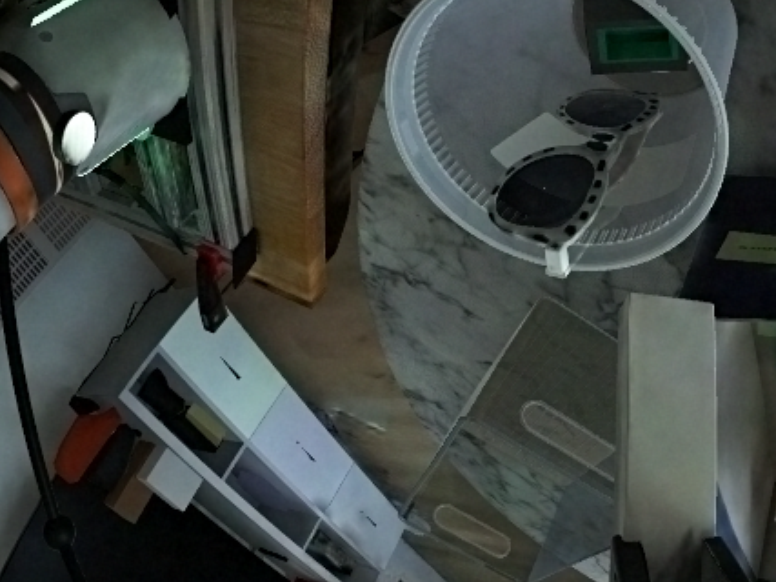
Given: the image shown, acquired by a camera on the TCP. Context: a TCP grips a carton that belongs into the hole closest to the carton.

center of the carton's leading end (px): [665, 306]
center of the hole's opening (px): [638, 44]
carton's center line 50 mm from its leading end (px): [665, 468]
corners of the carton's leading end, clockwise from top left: [629, 291], [714, 302], [697, 320], [617, 311]
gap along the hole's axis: 129.5 mm
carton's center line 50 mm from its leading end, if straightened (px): [674, 466]
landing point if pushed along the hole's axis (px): [638, 43]

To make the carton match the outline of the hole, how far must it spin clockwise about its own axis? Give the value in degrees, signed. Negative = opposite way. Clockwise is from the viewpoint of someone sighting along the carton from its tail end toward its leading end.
-15.8

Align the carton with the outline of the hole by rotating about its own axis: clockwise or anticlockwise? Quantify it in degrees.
anticlockwise, 15.8°

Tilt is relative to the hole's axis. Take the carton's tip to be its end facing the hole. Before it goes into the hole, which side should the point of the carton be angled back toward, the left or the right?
It should be angled back toward the left.

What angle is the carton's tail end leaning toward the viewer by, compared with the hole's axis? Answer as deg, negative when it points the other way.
-3.4

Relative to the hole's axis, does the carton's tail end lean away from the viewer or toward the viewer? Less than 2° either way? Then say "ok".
away

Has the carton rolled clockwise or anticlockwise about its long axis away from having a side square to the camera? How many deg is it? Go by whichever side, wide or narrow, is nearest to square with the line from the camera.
clockwise, 17.3°
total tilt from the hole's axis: 4.6°
